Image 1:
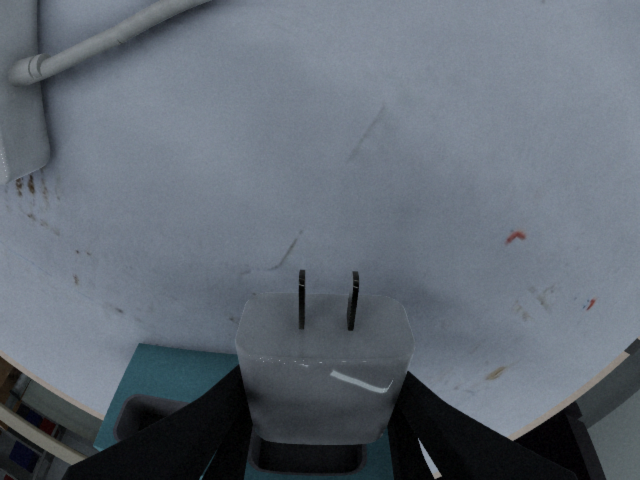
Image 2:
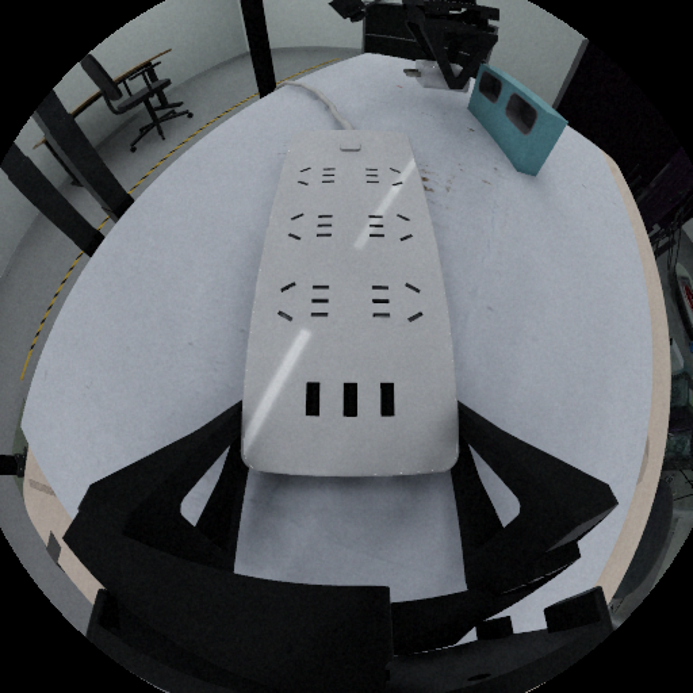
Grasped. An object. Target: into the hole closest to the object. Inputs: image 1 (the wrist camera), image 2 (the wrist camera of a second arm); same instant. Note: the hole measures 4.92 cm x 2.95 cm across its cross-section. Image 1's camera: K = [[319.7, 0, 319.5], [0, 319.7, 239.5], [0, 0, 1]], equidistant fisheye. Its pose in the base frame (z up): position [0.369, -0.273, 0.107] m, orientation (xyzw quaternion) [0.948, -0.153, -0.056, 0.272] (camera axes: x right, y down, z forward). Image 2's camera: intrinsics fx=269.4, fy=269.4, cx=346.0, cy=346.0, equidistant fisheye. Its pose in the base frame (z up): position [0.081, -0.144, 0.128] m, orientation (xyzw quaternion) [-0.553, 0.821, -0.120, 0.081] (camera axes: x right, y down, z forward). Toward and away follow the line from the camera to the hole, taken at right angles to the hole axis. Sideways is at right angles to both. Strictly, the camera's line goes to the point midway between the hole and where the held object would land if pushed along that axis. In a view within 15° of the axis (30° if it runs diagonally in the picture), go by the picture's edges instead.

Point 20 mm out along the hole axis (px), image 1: (305, 426)
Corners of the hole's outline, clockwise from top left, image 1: (257, 413), (359, 415), (363, 472), (249, 468)
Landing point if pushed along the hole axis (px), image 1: (319, 443)
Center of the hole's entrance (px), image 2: (489, 86)
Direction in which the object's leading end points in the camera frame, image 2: [1.00, -0.05, -0.07]
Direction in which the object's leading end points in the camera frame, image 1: [-0.04, 0.88, 0.46]
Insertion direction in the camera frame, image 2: [1.00, -0.05, 0.01]
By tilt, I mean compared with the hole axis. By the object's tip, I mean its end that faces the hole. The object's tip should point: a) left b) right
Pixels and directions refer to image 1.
b
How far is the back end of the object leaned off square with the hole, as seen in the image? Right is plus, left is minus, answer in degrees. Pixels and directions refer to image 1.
2°
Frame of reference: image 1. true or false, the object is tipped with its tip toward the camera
true
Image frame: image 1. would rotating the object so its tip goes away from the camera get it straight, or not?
yes
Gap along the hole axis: 31 mm
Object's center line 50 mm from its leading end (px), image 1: (326, 318)
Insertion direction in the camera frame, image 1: [-0.01, 0.85, 0.53]
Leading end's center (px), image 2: (462, 78)
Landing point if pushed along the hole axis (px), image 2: (487, 85)
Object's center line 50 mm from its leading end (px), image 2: (418, 72)
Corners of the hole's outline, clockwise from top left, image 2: (483, 69), (502, 83), (495, 105), (477, 89)
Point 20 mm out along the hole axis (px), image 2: (473, 82)
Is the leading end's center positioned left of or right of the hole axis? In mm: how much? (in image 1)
Right, 5 mm
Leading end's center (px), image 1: (319, 415)
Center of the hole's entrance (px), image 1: (307, 443)
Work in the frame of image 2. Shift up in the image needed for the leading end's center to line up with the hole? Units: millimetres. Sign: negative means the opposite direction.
-1
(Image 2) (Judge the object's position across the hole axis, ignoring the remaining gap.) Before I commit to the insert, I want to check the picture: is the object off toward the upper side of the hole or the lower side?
It's off toward the upper side in the picture.
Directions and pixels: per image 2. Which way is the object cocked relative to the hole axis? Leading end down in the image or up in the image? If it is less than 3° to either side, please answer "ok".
Up
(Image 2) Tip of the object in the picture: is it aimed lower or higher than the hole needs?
higher
